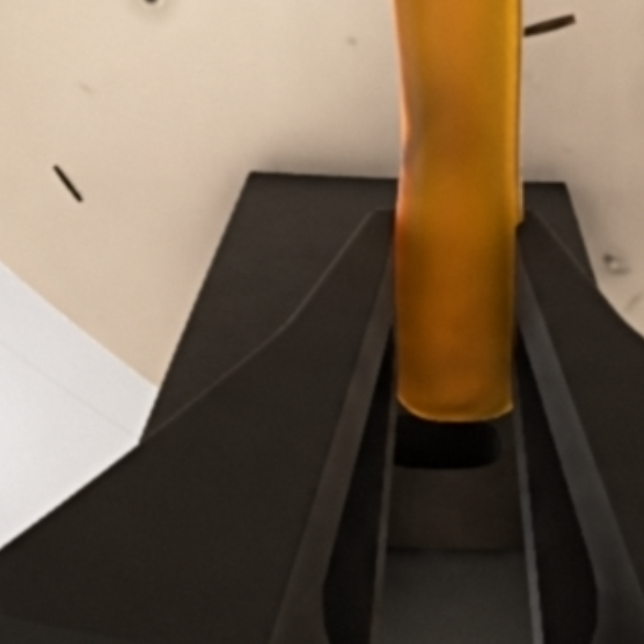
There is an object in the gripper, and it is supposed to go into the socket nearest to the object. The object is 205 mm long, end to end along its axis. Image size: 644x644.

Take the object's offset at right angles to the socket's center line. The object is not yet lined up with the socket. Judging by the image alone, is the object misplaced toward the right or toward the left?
Toward the right

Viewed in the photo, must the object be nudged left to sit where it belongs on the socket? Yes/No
Yes

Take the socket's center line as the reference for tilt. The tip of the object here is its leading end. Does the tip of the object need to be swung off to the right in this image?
No.

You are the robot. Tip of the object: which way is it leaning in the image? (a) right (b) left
a

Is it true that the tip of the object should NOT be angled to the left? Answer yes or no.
no

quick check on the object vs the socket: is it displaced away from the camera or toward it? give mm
toward the camera, 2 mm
